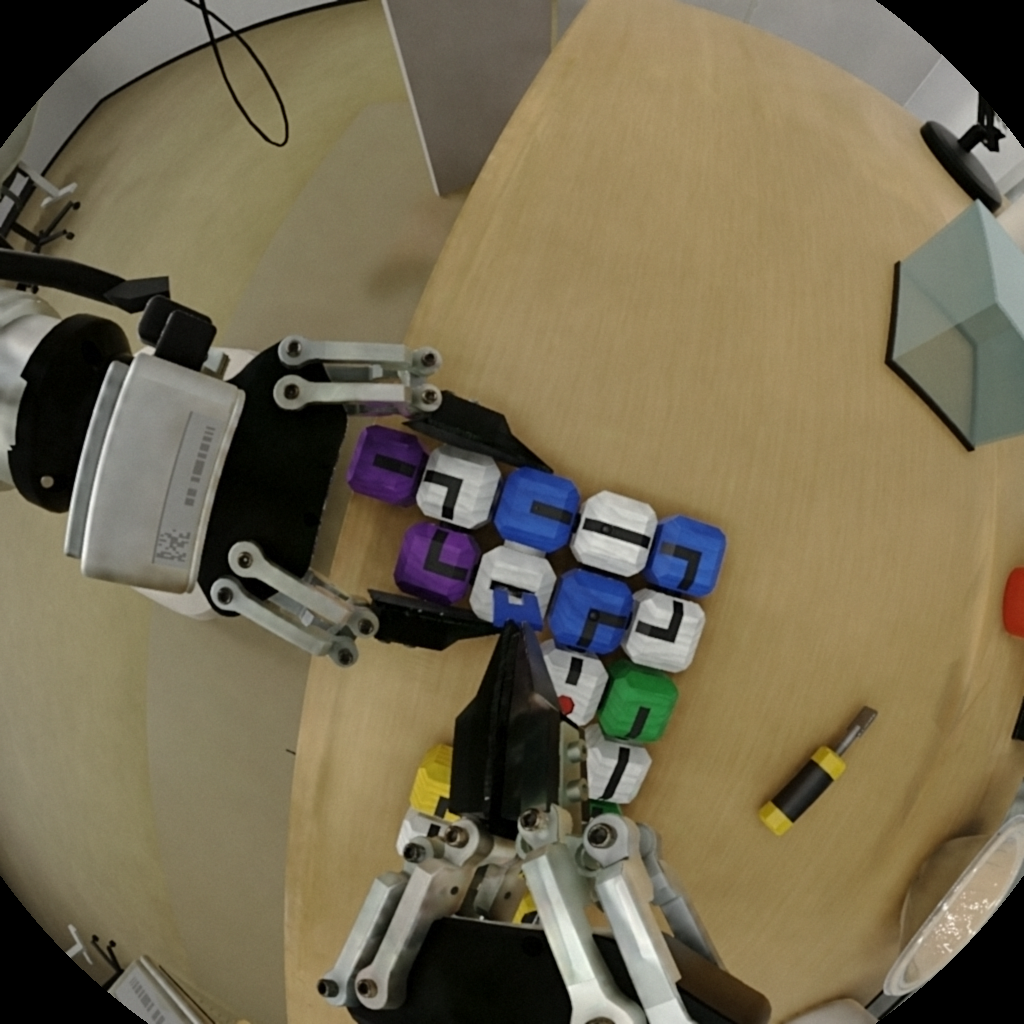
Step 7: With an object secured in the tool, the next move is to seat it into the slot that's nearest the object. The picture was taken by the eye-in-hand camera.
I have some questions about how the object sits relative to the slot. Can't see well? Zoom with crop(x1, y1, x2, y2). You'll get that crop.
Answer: crop(490, 540, 590, 640)
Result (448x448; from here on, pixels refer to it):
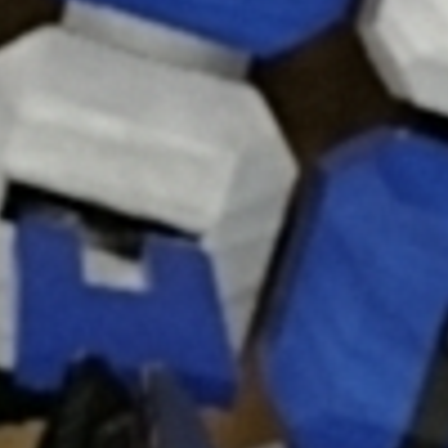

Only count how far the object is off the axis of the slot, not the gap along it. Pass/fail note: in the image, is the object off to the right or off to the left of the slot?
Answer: Off to the right

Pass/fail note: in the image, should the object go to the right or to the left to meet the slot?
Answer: To the left

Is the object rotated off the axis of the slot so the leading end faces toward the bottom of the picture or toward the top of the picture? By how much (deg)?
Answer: 22 degrees up

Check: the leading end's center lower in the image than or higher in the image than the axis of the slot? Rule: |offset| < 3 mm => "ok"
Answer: ok

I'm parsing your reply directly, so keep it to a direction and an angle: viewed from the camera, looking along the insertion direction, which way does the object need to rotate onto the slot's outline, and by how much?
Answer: clockwise 6°

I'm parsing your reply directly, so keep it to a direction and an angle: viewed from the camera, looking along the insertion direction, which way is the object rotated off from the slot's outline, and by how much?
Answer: counterclockwise 6°
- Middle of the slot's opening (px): [98, 228]
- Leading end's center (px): [108, 234]
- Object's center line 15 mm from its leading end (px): [120, 330]
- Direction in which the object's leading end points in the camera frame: [-0.06, -0.31, 0.95]

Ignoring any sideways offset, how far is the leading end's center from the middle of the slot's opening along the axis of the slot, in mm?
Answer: Unclear from nearly end-on: roughly 0 to 10 mm. A look from the side would help.
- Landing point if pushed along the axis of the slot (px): [109, 230]
